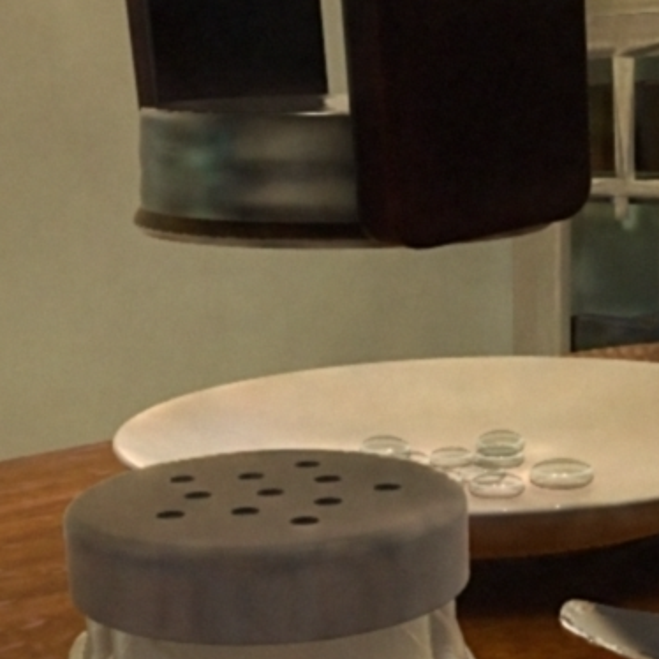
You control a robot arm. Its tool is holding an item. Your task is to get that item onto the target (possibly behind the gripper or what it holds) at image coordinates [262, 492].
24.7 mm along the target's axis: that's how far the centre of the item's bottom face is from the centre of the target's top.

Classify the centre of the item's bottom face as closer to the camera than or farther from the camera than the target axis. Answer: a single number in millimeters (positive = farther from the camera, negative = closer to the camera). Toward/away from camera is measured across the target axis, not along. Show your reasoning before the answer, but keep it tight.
Leading end at [341, 223], target at [262, 492]
Gap along the axis ≈ 24.7 mm
Pushed straight on, it lands at [350, 452]
Its miss has a component of 36.1 px farther from the camera
Scale that way ≈ 2.32 px/mm
Offset = 36.1 / 2.32 = 15.6 mm
Final answer: +15.6

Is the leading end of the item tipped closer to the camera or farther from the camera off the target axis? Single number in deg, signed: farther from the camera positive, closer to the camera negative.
0

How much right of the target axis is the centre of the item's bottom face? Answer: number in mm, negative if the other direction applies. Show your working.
Leading end at [341, 223], target at [262, 492]
Gap along the axis ≈ 24.7 mm
Pushed straight on, it lands at [350, 452]
Its miss has a component of 89.6 px right
Scale that way ≈ 9.6 px/mm
Offset = 89.6 / 9.6 = 9.3 mm
Final answer: +9.3

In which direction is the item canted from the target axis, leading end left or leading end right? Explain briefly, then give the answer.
Leading end at [341, 223]
10 mm back along its center line: [341, 126]
If it were straight, that would be at [337, 127]
The difference has a component of 4.2 px right
At about 9.7 px/mm, that's 4.2 / 9.7 = 0.4 mm
Its upper end leans asin(0.4 / 10) = 2° that way, so its leading end points left
Final answer: left

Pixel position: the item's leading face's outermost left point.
[133, 227]

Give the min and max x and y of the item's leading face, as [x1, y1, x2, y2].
[132, 203, 555, 250]

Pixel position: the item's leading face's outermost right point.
[552, 220]

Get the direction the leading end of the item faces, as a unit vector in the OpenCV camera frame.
[0.02, 0.97, 0.26]

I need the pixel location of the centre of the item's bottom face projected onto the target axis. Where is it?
[249, 245]

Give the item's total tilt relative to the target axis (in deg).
3
